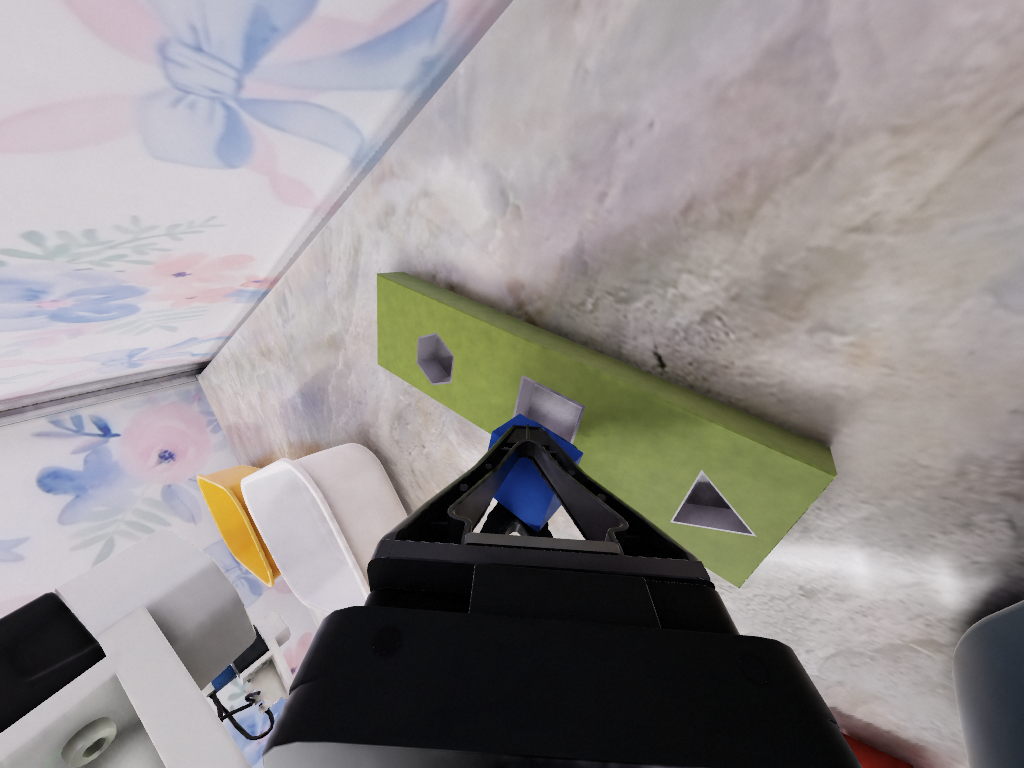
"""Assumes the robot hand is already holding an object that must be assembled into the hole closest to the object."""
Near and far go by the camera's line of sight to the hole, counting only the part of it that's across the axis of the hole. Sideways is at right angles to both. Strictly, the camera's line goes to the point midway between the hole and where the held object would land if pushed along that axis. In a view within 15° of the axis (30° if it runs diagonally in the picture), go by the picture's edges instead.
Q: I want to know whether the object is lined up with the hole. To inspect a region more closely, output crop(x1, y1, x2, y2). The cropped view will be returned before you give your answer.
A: crop(480, 350, 690, 560)
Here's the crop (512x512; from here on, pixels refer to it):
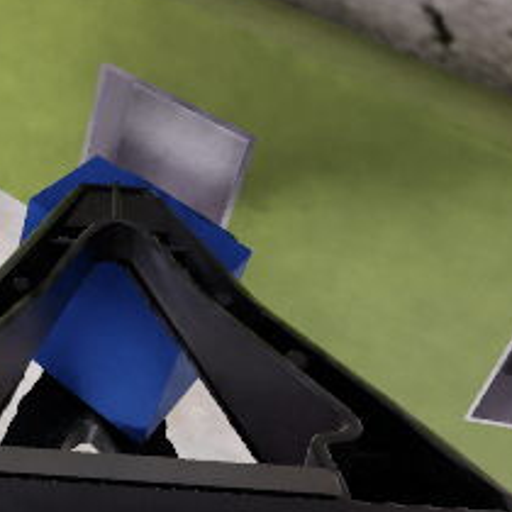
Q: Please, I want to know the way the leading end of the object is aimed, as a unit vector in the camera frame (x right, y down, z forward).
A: [0.59, -0.31, 0.75]
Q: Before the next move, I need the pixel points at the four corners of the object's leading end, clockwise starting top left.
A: (119, 162), (246, 241), (201, 347), (88, 268)
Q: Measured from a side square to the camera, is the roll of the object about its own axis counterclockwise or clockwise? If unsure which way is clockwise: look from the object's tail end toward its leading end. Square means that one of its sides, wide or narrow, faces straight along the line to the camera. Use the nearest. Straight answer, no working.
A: Counterclockwise
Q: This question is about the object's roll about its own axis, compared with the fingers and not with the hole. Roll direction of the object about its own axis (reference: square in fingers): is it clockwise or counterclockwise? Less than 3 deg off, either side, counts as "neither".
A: Clockwise
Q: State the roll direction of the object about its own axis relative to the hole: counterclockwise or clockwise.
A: Clockwise
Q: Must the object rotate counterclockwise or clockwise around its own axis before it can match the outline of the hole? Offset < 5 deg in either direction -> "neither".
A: neither
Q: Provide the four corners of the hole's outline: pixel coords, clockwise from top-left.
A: (106, 68), (249, 139), (204, 271), (77, 195)
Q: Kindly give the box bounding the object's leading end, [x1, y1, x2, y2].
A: [88, 162, 246, 347]
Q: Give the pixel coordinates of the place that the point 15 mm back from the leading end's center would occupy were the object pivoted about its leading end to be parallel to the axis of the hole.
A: (117, 296)
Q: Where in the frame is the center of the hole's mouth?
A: (155, 170)
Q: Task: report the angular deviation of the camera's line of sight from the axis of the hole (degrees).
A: 39
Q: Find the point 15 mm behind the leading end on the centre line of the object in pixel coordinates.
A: (115, 296)
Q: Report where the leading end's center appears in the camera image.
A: (161, 255)
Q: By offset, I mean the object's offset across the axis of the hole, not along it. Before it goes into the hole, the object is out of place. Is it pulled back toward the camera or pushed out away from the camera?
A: Pulled back
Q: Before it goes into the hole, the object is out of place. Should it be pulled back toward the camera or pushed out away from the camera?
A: Pushed out
